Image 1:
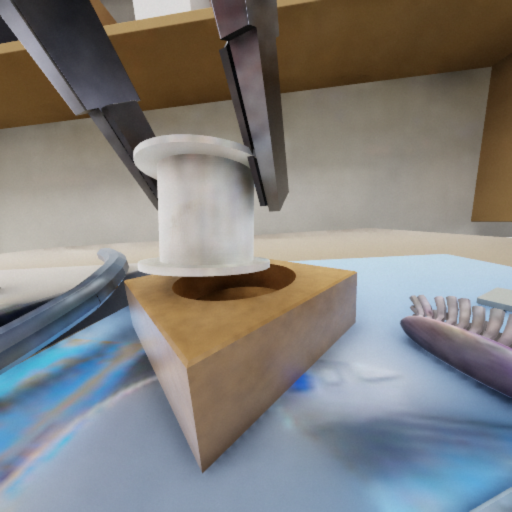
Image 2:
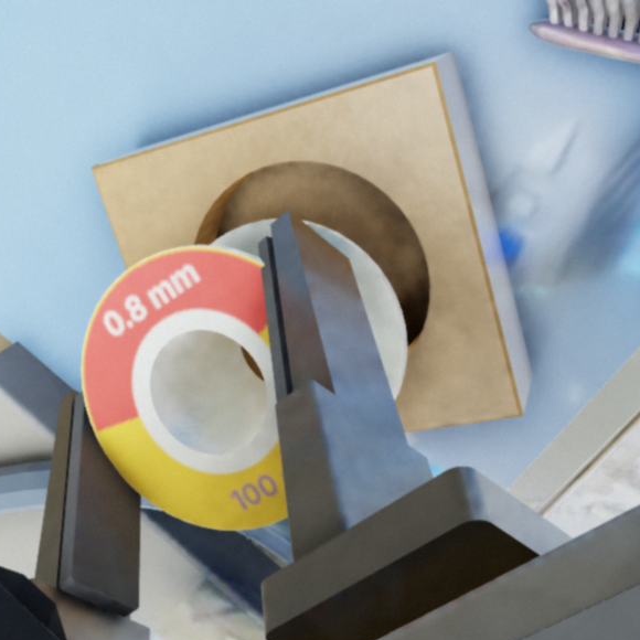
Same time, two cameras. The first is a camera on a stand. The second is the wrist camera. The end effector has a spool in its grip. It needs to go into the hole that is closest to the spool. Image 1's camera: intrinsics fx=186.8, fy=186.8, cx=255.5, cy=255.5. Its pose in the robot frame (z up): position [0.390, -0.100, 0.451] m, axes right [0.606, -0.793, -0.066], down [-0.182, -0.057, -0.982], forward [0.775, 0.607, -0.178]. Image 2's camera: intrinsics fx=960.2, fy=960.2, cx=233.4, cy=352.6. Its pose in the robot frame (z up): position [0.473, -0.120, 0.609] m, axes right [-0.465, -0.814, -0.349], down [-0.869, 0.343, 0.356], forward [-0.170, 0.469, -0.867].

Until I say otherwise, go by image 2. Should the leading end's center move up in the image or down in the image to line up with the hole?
Up

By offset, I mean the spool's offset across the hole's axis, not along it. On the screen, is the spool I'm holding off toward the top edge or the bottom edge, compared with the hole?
bottom

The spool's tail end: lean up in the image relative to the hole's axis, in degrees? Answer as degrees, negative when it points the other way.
6

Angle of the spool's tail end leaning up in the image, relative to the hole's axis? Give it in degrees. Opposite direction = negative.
6
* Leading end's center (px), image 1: (209, 265)
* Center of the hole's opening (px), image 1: (235, 276)
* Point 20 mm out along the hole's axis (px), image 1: (231, 229)
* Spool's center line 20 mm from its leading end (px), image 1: (208, 215)
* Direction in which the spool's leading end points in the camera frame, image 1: [-0.01, 1.00, 0.08]
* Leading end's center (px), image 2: (286, 340)
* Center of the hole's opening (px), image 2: (305, 284)
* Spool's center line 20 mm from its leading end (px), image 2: (248, 366)
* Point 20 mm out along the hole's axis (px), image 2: (275, 316)
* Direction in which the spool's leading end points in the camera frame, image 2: [0.40, -0.24, 0.88]
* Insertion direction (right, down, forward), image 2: [0.35, -0.36, 0.87]
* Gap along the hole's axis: 6.2 mm
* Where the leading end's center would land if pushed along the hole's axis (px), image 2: (295, 330)
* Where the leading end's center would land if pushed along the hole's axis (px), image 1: (211, 279)

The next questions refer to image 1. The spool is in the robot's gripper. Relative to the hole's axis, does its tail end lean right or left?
Right

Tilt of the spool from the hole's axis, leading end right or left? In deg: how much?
5° left
